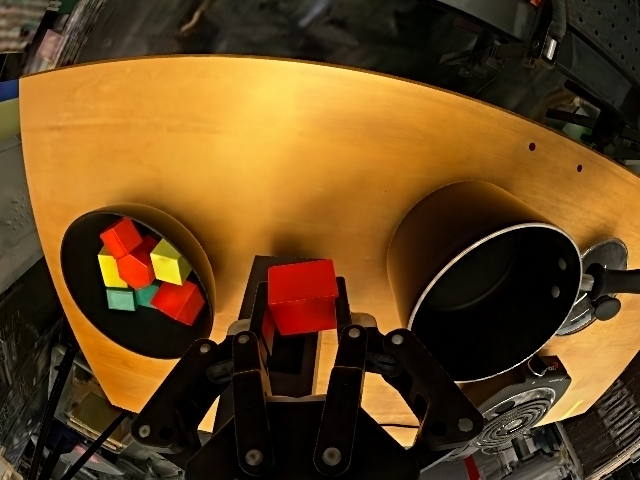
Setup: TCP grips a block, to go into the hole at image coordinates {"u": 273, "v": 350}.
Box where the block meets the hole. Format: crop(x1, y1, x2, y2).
crop(190, 240, 410, 460)
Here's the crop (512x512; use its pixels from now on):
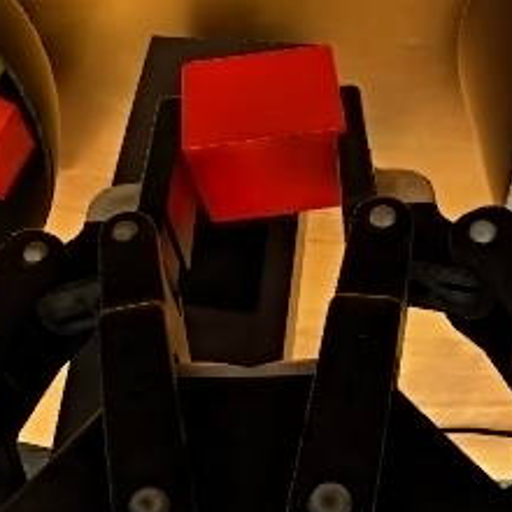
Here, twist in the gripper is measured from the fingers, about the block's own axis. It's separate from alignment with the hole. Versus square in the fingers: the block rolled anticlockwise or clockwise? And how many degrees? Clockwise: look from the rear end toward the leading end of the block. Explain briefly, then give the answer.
Across its leading end, its midline runs from (209, 182) to (345, 165)
Square in the fingers, that would run from (210, 178) to (345, 169)
So it's rolled about 4° anticlockwise
So: Anticlockwise, 4°
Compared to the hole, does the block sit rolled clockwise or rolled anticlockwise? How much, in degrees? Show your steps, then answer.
Across its leading end, its midline runs from (209, 182) to (345, 165)
Matched to the hole, that would run from (211, 171) to (345, 177)
So it's rolled about 12° anticlockwise
So: Anticlockwise, 12°
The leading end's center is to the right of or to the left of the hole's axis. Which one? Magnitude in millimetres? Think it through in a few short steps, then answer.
Leading end at (277, 174), hole at (193, 256)
Gap along the axis ≈ 30.8 mm
Pushed straight in, it lands at (284, 220)
Its miss has a component of 97.9 px to the right
Scale that way ≈ 3.34 px/mm
Offset = 97.9 / 3.34 = 29.3 mm
So: Right, 29.3 mm
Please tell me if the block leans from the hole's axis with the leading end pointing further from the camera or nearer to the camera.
Nearer
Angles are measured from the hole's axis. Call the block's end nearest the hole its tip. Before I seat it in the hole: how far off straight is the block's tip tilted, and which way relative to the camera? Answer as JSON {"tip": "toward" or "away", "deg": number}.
{"tip": "toward", "deg": 5}
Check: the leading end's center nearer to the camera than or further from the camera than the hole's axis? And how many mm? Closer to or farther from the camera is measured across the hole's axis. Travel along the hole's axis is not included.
Further, 2.6 mm
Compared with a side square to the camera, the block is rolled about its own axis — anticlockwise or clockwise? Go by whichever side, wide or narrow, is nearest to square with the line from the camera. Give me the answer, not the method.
Clockwise
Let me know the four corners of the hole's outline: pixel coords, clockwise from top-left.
(137, 203), (269, 216), (256, 312), (117, 295)
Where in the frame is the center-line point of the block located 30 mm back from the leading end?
(262, 107)
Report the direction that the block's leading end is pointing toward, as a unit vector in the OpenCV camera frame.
[0.09, 0.71, 0.70]
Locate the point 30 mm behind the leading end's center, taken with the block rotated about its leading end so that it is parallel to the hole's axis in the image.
(267, 115)
